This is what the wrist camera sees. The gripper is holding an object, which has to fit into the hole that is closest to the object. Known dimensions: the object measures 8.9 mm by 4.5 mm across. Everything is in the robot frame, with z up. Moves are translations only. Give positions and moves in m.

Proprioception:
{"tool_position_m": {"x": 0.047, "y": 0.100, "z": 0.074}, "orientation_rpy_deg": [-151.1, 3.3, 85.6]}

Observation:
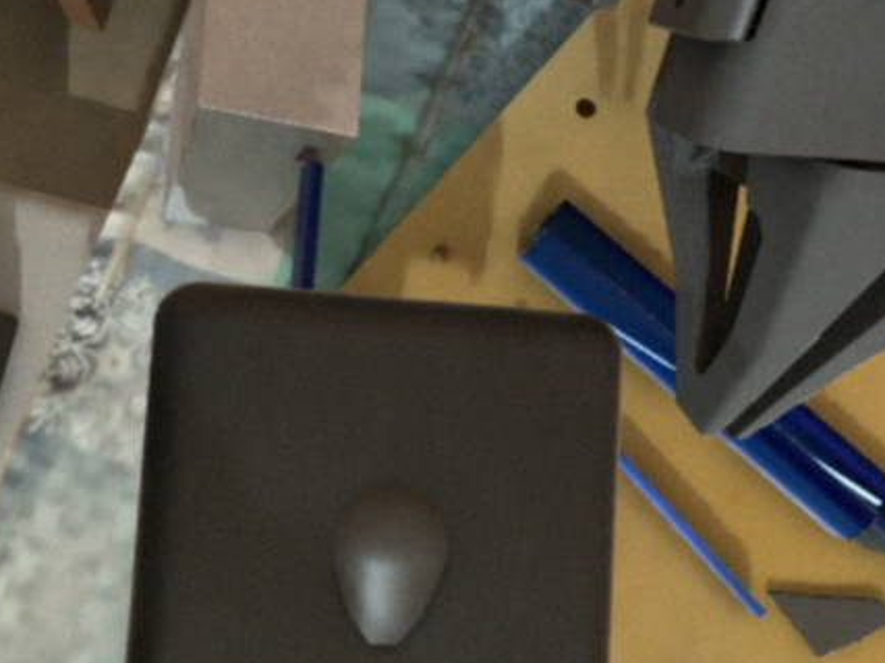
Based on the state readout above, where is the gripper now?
{"x": 0.047, "y": 0.100, "z": 0.074}
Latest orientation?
[-151.1, 3.3, 85.6]
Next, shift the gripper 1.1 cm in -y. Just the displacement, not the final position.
{"x": 0.000, "y": -0.011, "z": 0.000}
